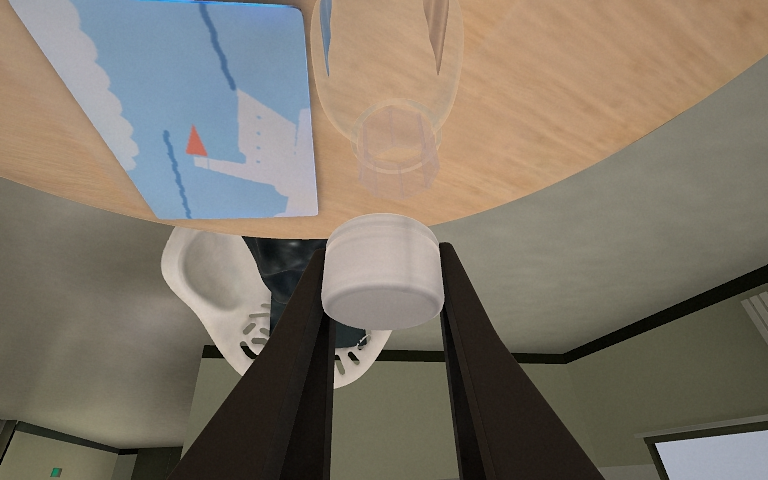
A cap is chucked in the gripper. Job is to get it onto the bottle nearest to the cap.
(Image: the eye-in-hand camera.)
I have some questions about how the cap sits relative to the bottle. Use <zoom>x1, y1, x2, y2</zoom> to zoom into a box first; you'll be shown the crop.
<zoom>250, 100, 510, 360</zoom>
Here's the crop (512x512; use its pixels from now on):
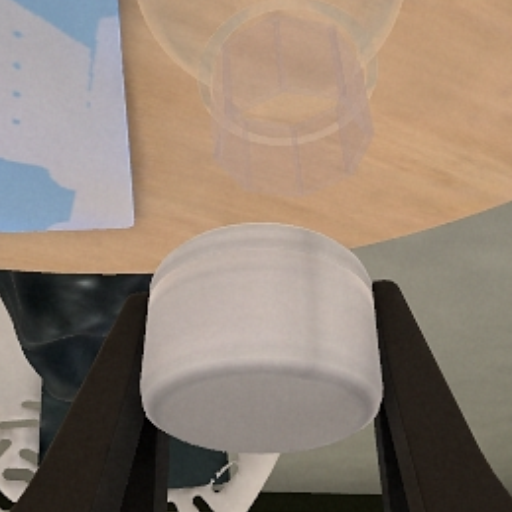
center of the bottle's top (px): [292, 146]
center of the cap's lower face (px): [261, 280]
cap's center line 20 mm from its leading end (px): [261, 405]
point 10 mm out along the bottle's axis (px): [297, 193]
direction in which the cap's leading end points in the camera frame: [0.00, -0.84, 0.55]
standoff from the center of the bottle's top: 25 mm
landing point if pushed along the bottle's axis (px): [252, 154]

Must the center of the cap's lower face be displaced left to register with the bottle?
no

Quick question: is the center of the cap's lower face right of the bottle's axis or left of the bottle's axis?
left

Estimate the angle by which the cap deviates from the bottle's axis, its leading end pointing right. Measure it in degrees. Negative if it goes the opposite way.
3

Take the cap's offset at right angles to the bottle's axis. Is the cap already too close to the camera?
No

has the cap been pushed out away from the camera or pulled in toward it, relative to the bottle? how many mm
pushed out away from the camera, 1 mm
